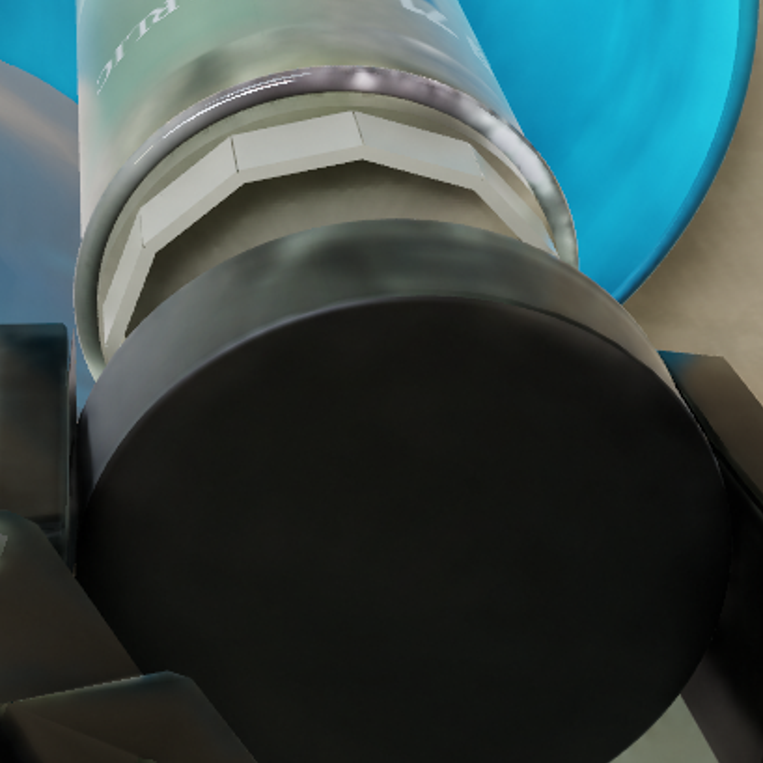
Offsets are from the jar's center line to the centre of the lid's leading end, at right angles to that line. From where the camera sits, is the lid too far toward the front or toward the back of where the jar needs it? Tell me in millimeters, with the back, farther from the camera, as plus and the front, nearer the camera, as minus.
-3.9 mm
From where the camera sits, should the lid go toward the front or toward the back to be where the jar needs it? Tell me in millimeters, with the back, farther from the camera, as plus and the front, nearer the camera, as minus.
+3.9 mm
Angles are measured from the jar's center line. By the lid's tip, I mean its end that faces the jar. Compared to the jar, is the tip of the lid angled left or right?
Left.
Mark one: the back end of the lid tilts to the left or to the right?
right
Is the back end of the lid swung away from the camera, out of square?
No
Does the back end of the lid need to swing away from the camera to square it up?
Yes
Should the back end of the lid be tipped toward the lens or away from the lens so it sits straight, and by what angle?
Away from the lens, 4°
